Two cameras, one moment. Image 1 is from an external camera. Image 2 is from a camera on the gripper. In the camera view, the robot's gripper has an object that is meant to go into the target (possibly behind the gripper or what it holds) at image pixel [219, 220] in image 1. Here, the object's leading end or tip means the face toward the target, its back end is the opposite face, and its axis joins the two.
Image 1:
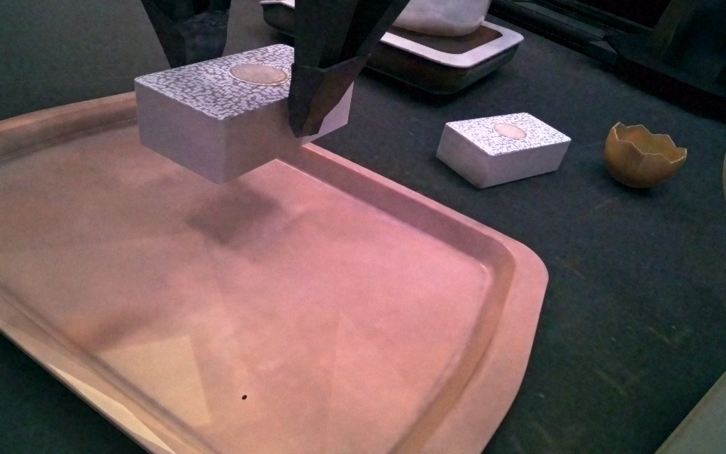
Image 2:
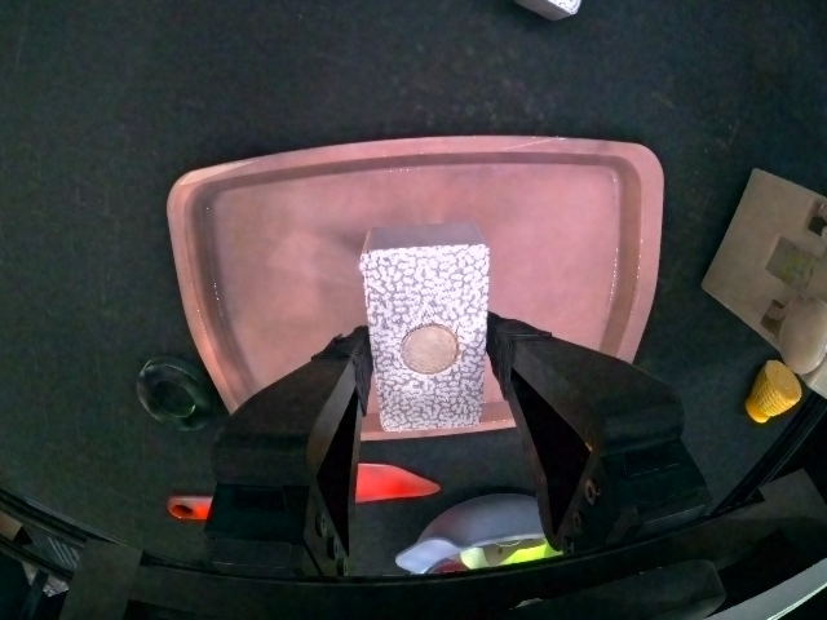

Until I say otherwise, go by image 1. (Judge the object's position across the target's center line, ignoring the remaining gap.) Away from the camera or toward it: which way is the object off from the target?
away
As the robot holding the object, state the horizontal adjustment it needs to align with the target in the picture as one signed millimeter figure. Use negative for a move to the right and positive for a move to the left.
+10.4 mm
